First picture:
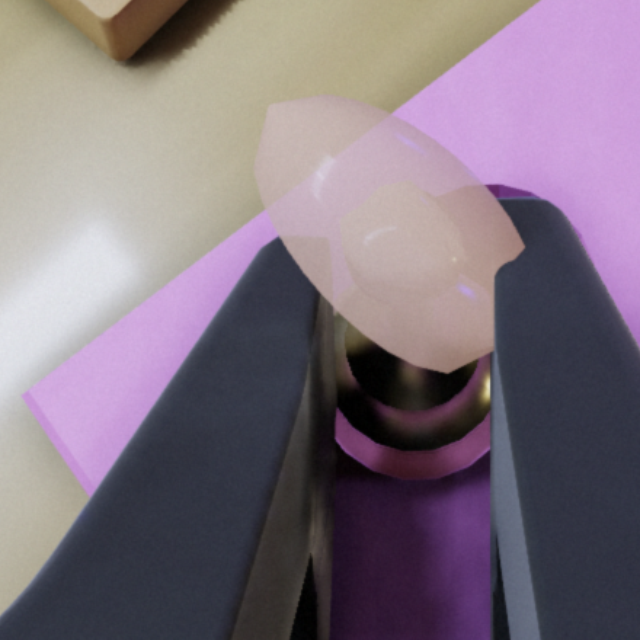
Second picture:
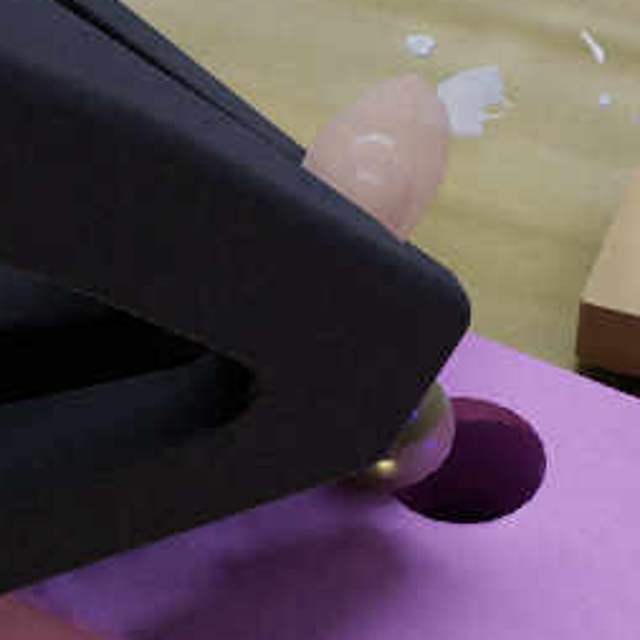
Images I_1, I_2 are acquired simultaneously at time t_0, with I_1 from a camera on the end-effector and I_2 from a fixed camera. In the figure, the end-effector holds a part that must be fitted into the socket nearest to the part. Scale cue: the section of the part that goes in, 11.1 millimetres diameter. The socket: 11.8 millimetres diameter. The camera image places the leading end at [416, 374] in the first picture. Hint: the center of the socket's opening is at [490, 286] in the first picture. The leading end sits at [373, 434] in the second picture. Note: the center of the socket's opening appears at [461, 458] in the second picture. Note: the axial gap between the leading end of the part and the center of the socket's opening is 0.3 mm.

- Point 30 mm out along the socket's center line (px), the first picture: [491, 71]
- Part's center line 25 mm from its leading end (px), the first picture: [401, 227]
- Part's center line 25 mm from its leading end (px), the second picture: [370, 158]
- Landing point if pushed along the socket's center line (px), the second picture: [373, 437]
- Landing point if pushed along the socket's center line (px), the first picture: [416, 375]
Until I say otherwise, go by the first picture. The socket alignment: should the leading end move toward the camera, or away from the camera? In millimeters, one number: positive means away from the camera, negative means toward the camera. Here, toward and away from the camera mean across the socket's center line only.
4.8
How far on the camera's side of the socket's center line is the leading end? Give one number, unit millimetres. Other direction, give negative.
4.8
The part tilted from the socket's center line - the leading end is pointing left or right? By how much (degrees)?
0 degrees
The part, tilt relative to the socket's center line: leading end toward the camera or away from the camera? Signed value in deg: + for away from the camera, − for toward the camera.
1
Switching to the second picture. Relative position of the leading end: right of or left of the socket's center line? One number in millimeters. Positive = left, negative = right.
6.2
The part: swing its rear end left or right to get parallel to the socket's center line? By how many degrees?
Right, 1 degree
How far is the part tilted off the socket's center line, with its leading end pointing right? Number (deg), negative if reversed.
1
